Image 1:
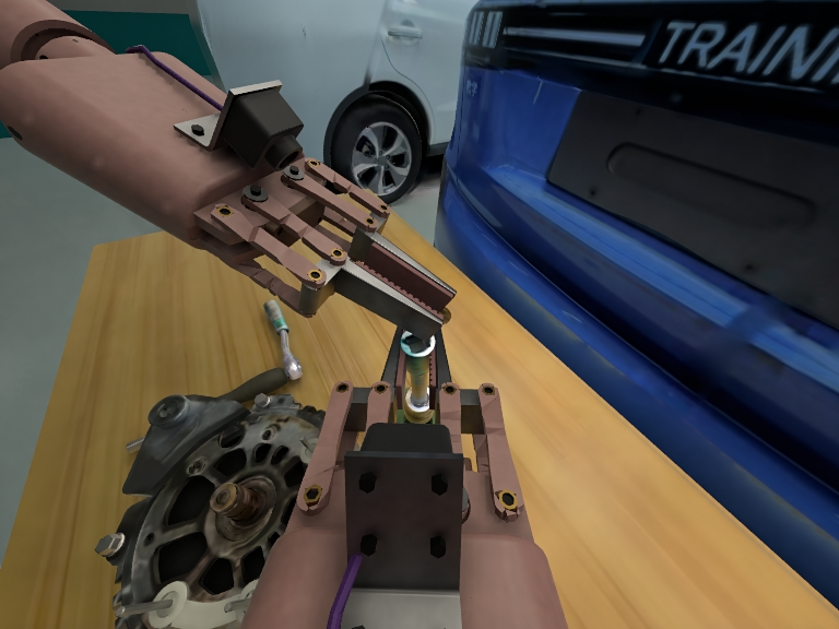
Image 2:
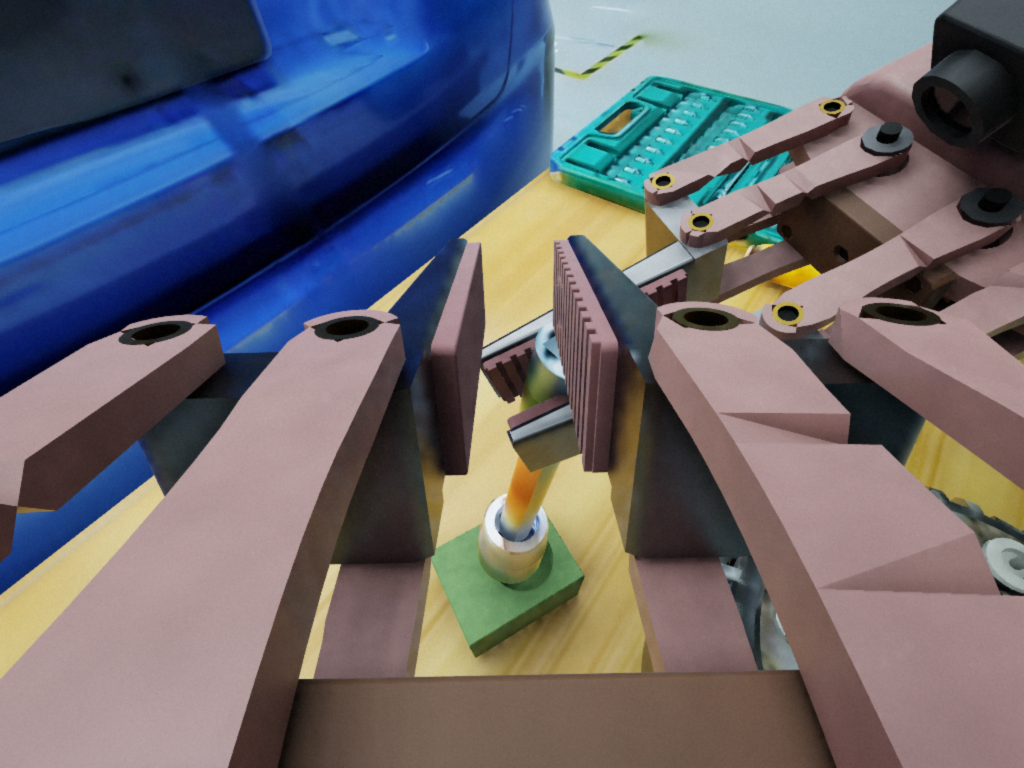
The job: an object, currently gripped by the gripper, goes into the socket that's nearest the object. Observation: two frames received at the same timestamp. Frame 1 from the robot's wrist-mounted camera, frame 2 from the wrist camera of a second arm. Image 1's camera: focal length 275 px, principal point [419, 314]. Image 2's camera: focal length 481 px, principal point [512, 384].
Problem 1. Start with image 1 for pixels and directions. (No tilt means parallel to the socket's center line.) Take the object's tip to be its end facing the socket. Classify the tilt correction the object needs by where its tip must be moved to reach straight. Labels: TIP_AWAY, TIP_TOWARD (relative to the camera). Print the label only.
TIP_TOWARD
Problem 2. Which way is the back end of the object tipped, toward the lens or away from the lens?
Toward the lens
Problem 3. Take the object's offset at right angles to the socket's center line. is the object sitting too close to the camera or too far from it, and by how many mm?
too far from the camera, 6.0 mm
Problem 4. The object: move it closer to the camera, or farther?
Closer
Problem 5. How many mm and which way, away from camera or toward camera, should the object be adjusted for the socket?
6.0 mm toward the camera.
